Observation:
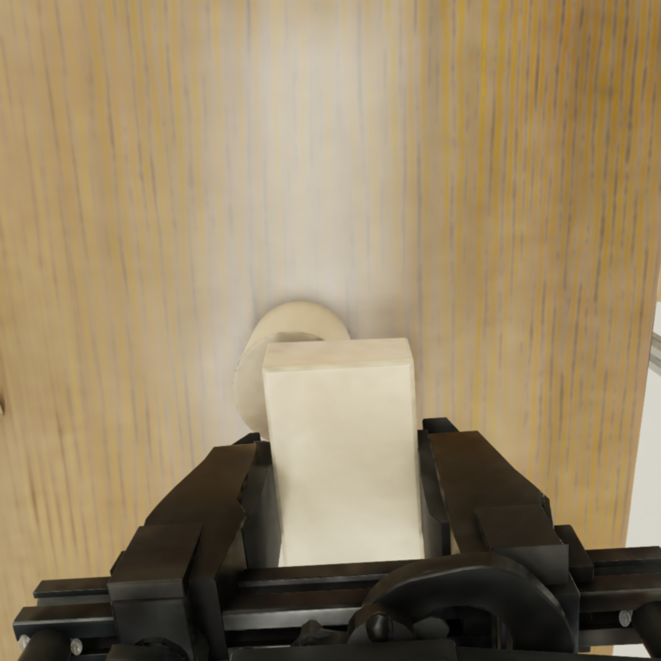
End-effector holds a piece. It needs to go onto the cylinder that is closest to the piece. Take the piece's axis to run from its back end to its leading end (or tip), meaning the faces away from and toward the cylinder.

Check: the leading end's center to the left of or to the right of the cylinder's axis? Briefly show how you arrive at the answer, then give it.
Leading end at (348, 463), cylinder at (292, 390)
Gap along the axis ≈ 10.9 mm
Pushed straight on, it lands at (347, 442)
Its miss has a component of 58.9 px right
Scale that way ≈ 4.11 px/mm
Offset = 58.9 / 4.11 = 14.3 mm
Final answer: Right
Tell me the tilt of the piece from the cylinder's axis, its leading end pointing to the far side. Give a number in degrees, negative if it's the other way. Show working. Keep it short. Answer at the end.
If it were straight, the piece would be seen about 28° from end-on
It's seen about 30° from end-on
Its back end leans 30 - 28 = 2° to the far side, so its leading end points to the near side
Final answer: -2
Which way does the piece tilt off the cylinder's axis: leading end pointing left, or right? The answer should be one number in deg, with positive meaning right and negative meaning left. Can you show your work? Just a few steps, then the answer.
Leading end at (348, 463)
10 mm back along its center line: (348, 487)
If it were straight, that would be at (348, 485)
The difference has a component of 0.4 px left
At about 4.66 px/mm, that's 0.4 / 4.66 = 0.1 mm
Its back end leans asin(0.1 / 10) = 1° that way, so its leading end points right
Final answer: 1
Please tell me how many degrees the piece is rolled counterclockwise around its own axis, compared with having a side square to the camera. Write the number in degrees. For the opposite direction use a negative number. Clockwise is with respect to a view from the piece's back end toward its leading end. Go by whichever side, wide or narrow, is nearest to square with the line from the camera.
4
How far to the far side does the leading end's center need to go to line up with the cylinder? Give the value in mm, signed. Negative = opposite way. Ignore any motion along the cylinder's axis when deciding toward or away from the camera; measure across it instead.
-12.5
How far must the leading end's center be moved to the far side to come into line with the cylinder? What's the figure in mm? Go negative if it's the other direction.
-12.5
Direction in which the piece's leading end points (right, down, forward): [0.03, -0.32, 0.95]
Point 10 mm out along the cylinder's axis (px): (289, 407)
